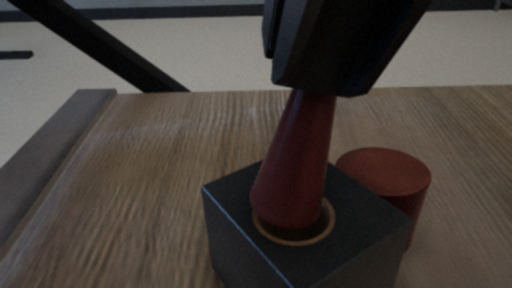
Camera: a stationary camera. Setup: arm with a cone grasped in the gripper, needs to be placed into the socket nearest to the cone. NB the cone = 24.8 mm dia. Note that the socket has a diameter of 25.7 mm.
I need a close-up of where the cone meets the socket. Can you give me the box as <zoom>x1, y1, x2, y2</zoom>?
<zoom>150, 20, 400, 270</zoom>
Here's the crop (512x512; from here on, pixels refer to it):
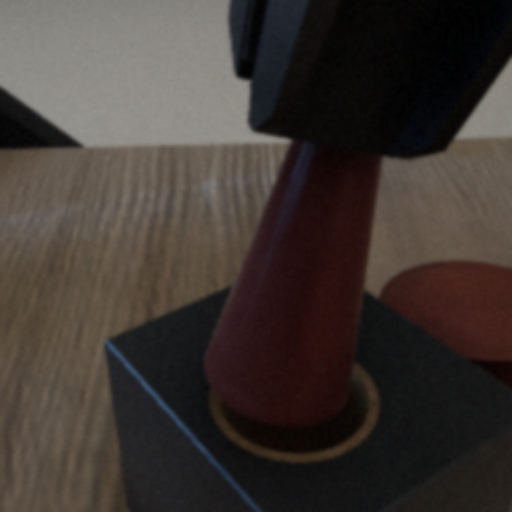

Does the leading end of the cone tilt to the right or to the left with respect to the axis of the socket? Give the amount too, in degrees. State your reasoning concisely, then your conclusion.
Leading end at (276, 374)
30 mm back along its center line: (317, 222)
If it were straight, that would be at (280, 222)
The difference has a component of 37.3 px to the right
At about 6.83 px/mm, that's 37.3 / 6.83 = 5.5 mm
Its rear end leans asin(5.5 / 30) = 11° that way, so its leading end points to the left
Answer: 11 deg left

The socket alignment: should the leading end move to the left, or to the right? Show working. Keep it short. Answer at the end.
Leading end at (276, 374), socket at (293, 396)
Gap along the axis ≈ 5.0 mm
Pushed straight in, it lands at (275, 395)
Its miss has a component of 17.7 px to the left
Scale that way ≈ 5.83 px/mm
Offset = 17.7 / 5.83 = 3.0 mm
Answer: Right

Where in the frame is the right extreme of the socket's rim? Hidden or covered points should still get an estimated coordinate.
(369, 400)

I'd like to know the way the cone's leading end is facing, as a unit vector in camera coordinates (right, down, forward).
[-0.16, 0.83, 0.53]

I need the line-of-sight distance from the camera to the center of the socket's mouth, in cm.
13.2 cm

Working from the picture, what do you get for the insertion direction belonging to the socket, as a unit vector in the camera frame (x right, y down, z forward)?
[0.02, 0.83, 0.55]

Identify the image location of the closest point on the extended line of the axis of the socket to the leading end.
(294, 374)

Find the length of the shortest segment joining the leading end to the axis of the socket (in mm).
3.0
